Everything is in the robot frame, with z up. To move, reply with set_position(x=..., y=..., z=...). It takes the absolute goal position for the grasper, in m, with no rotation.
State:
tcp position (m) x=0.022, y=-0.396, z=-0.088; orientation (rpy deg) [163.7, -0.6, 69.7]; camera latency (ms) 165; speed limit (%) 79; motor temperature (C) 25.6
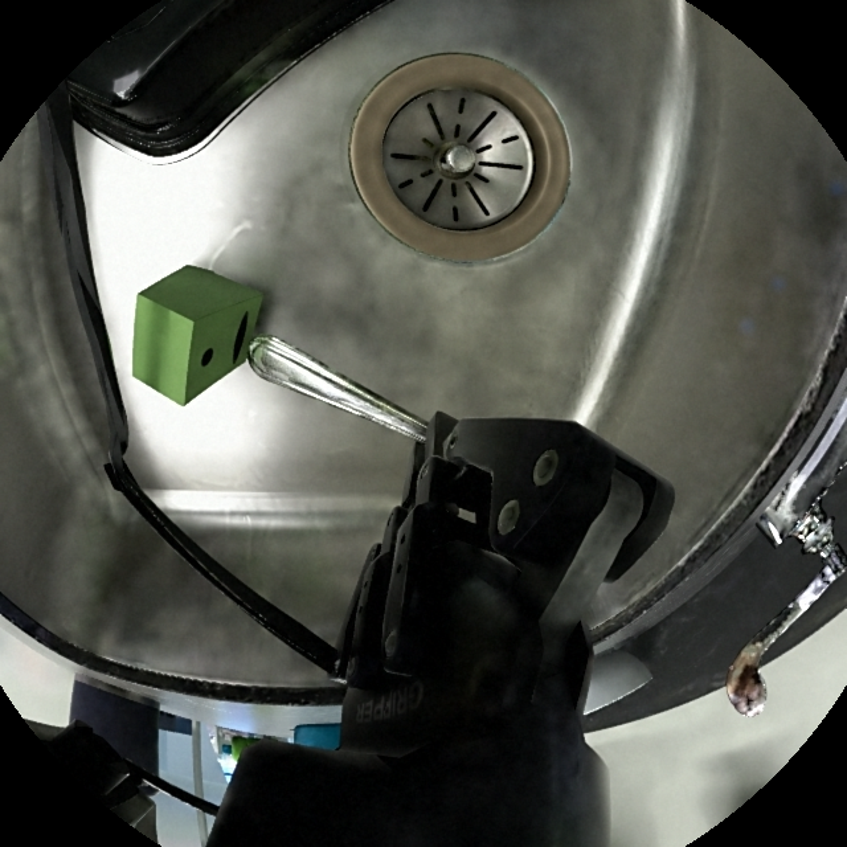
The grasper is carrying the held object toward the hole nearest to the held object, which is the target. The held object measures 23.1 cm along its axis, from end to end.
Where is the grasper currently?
x=0.022, y=-0.396, z=-0.088
